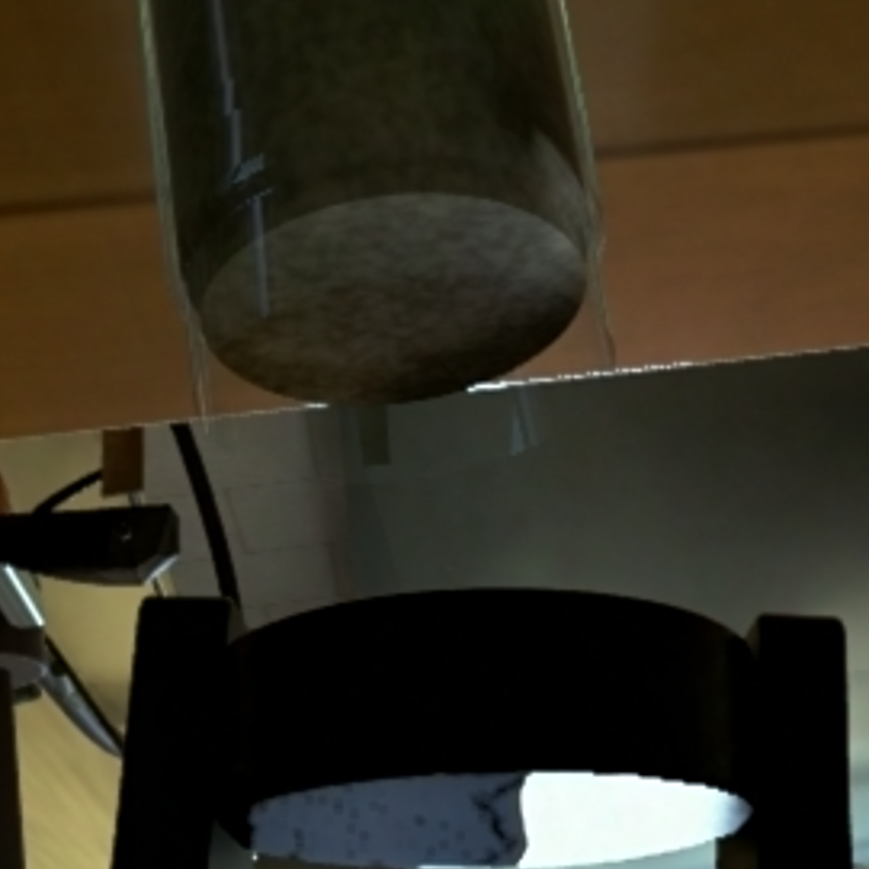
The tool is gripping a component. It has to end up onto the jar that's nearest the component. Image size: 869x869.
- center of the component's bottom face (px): (483, 675)
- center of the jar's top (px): (396, 312)
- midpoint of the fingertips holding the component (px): (492, 630)
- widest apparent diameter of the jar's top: 391 px
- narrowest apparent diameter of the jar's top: 209 px
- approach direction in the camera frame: [-0.15, -0.95, 0.27]
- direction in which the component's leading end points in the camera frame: [-0.03, -0.96, 0.26]
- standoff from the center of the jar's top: 0.039 m
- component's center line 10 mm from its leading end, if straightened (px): (501, 791)
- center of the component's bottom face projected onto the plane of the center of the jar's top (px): (420, 270)

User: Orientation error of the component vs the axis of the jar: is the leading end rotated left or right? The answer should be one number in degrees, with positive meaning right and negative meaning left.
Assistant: 7

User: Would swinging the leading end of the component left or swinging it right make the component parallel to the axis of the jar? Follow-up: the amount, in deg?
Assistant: left, 7 degrees

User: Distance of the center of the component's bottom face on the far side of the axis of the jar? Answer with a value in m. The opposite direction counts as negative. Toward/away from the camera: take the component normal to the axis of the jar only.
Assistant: -0.007

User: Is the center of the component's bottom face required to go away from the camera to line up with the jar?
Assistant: yes
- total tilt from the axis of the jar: 7 degrees
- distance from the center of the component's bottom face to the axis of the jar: 0.007 m
